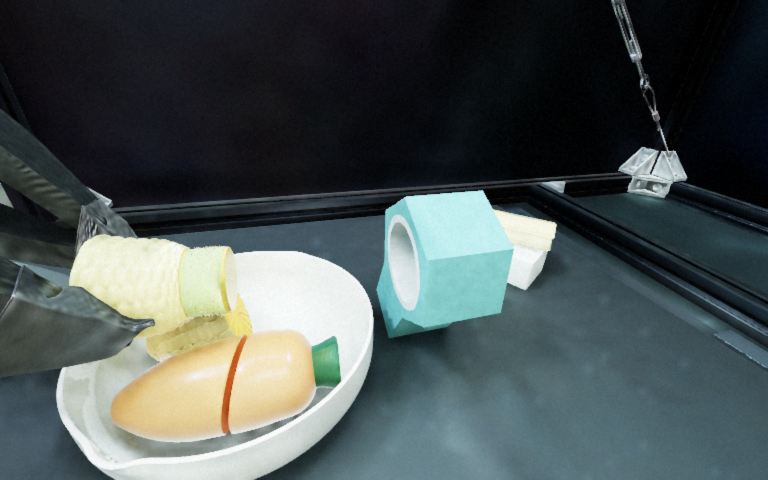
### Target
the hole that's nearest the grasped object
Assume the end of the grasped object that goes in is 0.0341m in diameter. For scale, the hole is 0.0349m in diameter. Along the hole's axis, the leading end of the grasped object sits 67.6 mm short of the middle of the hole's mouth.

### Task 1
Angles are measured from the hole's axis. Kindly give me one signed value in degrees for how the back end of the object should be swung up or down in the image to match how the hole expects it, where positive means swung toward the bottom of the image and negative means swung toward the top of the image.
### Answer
+2.0°

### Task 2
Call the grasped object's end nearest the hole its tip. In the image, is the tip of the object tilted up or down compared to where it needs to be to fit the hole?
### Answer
down

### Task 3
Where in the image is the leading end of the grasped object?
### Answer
[232, 279]

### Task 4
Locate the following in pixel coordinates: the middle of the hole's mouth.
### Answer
[401, 262]

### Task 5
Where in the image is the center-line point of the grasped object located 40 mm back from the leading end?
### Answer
[106, 291]

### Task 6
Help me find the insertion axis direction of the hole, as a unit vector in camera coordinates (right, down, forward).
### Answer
[0.96, -0.11, 0.26]

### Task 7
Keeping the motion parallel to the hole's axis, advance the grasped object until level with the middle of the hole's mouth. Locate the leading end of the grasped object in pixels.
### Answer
[401, 257]

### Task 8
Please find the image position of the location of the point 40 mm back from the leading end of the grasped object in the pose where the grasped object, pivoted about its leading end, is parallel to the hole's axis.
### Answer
[106, 295]

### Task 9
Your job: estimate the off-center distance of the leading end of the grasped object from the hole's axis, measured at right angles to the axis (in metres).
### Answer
0.0025 m
